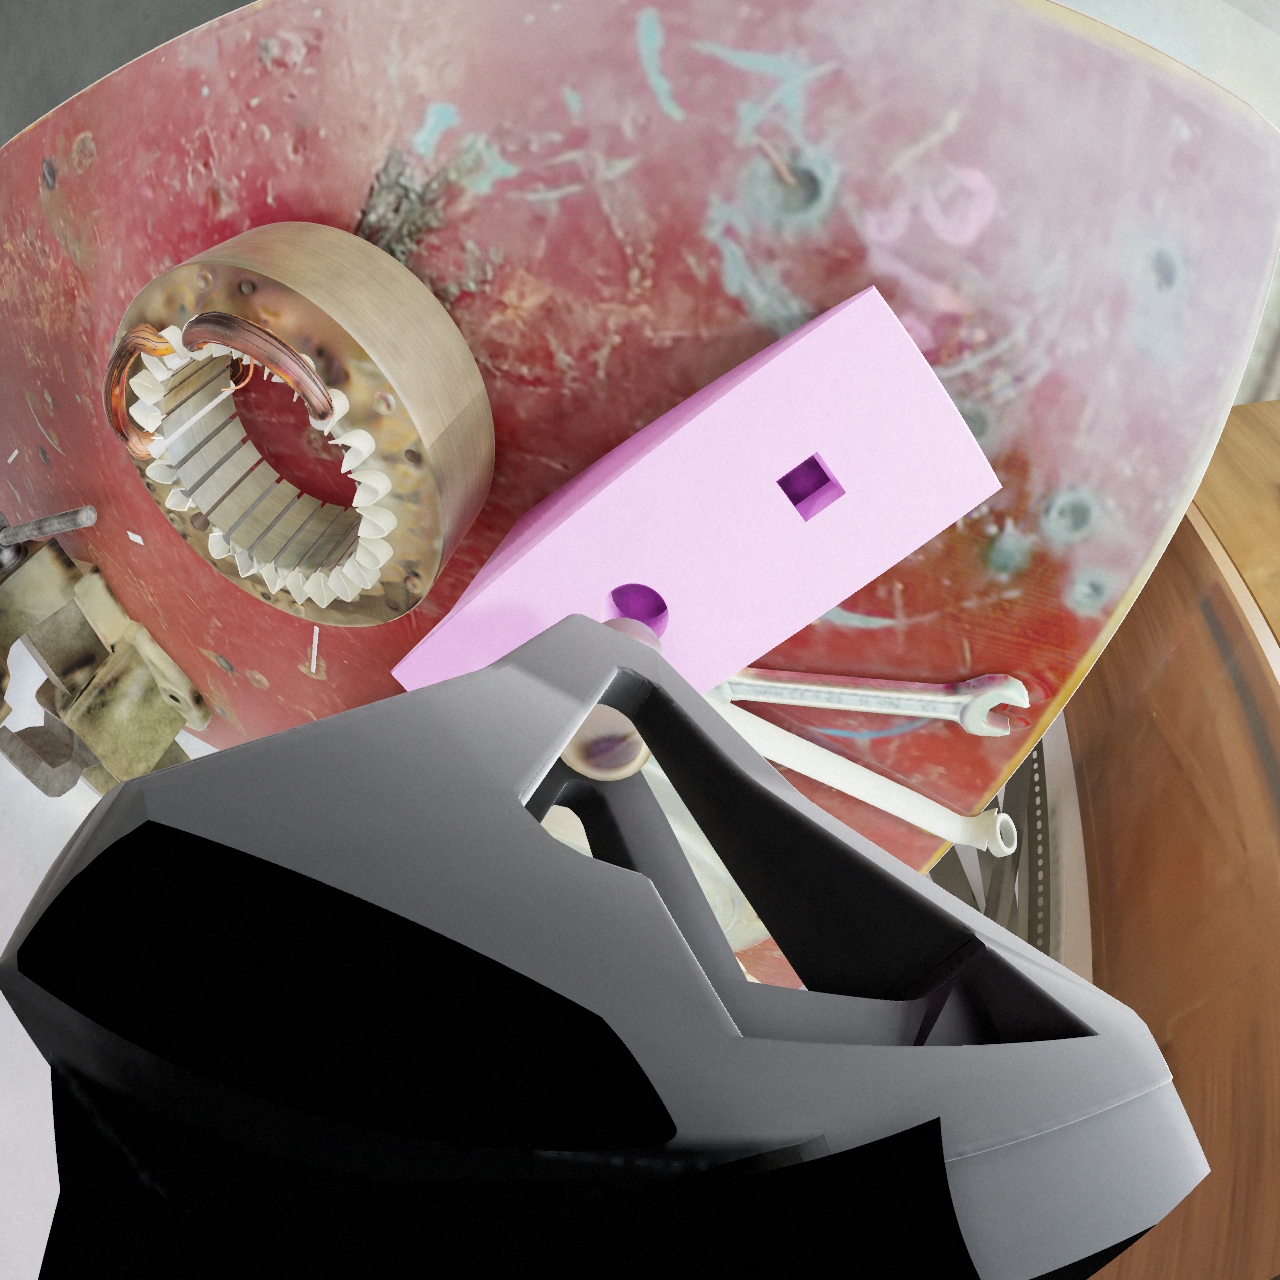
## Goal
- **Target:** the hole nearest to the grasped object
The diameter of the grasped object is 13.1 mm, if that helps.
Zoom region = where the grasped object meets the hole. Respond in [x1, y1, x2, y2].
[500, 490, 780, 770]
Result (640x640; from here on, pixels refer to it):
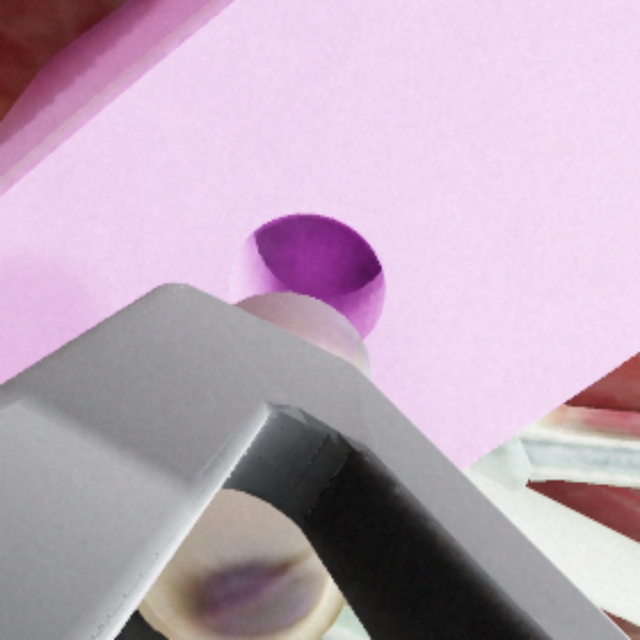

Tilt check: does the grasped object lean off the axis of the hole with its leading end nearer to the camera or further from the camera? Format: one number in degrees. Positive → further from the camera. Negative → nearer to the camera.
0

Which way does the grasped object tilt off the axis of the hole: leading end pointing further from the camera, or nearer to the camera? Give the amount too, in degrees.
0°

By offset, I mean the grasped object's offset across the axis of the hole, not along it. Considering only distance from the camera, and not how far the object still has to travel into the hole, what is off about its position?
It is too close to the camera

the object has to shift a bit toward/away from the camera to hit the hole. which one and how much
away, 4.0 mm
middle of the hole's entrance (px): (307, 288)
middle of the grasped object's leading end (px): (283, 373)
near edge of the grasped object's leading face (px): (306, 294)
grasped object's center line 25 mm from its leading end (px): (239, 554)
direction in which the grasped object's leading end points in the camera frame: [0.08, -0.40, 0.91]
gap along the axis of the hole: 27.4 mm
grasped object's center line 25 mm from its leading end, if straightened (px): (231, 550)
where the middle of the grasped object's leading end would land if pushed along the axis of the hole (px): (319, 249)
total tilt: 1°
